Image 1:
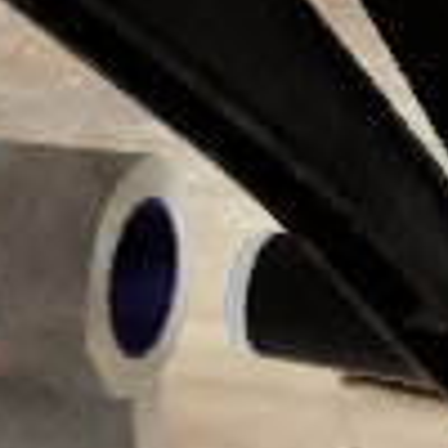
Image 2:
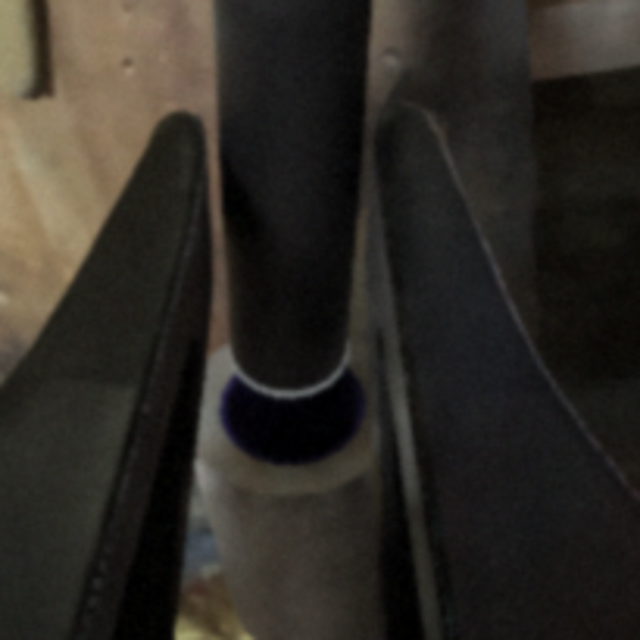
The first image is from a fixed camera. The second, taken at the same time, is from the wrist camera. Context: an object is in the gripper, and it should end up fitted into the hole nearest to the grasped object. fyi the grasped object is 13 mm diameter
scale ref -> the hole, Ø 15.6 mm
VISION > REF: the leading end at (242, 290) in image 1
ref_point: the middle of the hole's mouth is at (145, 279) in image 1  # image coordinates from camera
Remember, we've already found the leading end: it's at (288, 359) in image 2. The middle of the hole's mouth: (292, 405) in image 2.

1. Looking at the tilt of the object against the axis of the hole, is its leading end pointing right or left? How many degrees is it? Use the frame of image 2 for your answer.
left, 4°

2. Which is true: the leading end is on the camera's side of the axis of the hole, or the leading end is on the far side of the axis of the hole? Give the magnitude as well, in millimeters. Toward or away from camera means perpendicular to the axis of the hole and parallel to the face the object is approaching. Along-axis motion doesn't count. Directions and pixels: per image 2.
camera's side, 0.6 mm

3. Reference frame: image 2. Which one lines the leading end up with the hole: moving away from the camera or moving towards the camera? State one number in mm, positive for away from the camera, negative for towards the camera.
0.6

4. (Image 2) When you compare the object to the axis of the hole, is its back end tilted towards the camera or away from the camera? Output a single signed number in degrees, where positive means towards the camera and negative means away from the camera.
3

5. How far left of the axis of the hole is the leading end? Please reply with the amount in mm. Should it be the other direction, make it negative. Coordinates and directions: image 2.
-0.2

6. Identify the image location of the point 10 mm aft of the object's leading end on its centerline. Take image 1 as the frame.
(331, 303)

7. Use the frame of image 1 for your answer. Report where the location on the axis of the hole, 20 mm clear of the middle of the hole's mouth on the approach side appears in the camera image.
(323, 303)

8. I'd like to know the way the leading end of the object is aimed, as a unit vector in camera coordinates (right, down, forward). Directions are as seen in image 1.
[-0.86, -0.20, 0.47]

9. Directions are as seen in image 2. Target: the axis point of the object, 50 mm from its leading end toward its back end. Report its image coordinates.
(291, 42)

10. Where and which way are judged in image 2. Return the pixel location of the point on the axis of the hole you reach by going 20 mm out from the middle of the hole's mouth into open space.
(281, 311)

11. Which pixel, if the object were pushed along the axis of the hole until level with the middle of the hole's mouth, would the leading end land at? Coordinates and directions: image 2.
(294, 409)

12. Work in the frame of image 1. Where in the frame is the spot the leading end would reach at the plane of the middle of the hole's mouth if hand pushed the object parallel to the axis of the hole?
(143, 276)

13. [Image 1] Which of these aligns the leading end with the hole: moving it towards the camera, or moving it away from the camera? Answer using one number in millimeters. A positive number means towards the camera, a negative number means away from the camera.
-0.6
